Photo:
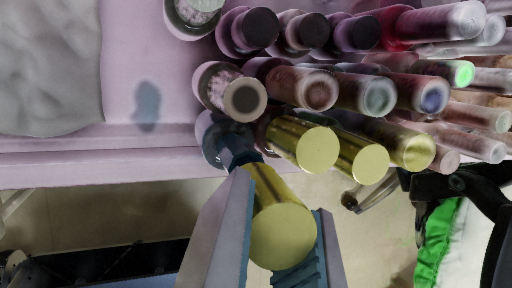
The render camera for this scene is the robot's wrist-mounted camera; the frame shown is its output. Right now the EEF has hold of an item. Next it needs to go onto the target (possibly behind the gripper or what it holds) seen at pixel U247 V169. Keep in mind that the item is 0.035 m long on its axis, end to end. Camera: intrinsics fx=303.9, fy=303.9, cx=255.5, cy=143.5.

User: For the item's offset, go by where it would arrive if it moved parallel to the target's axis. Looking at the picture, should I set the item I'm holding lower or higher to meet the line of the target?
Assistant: higher

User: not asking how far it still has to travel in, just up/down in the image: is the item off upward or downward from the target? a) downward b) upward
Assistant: a

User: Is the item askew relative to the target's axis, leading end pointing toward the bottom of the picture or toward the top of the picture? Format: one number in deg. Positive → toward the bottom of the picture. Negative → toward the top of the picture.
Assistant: 2

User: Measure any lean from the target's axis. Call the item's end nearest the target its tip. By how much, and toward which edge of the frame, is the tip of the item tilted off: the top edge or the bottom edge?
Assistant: 2° toward the bottom edge

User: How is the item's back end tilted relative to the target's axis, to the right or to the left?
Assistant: left

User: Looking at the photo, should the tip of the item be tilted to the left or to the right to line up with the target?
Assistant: To the left.

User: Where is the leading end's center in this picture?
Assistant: (253, 188)

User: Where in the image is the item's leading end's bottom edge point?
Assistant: (254, 213)

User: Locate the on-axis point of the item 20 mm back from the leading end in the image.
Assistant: (267, 212)

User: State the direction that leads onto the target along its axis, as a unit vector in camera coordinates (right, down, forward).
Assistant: [-0.28, -0.26, 0.92]

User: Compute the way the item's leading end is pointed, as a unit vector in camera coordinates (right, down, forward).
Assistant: [-0.22, -0.24, 0.95]

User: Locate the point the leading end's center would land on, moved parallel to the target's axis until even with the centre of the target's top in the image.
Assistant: (246, 177)

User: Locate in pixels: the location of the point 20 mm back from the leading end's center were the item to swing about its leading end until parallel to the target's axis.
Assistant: (271, 213)
